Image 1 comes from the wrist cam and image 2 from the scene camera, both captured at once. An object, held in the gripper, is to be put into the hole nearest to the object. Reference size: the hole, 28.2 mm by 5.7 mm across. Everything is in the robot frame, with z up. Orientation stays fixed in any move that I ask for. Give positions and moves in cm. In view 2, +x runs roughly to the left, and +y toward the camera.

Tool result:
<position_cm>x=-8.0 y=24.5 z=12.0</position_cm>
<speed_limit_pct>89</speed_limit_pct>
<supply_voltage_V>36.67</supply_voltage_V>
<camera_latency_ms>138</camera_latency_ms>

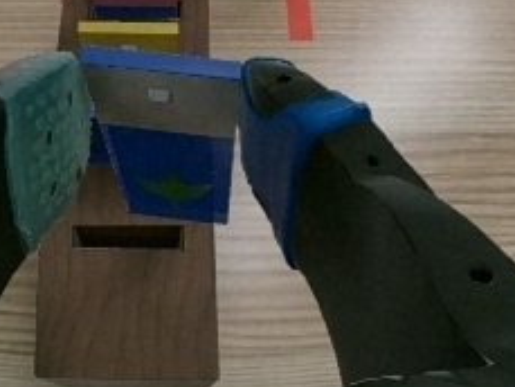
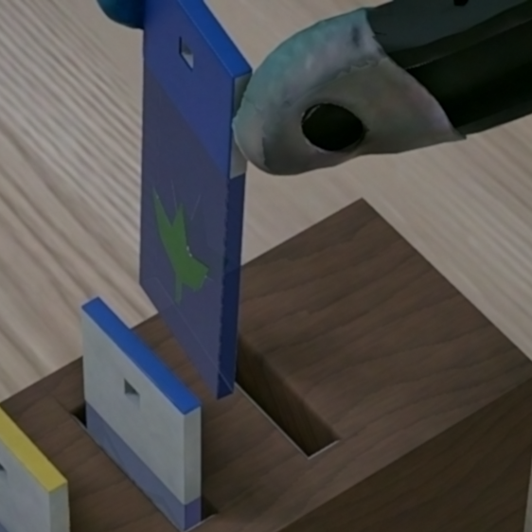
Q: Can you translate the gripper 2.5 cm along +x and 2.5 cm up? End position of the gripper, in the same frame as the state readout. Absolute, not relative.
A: x=-5.5 y=24.5 z=14.5
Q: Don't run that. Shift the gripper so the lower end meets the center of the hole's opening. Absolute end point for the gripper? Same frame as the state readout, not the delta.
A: x=-9.2 y=25.4 z=11.7
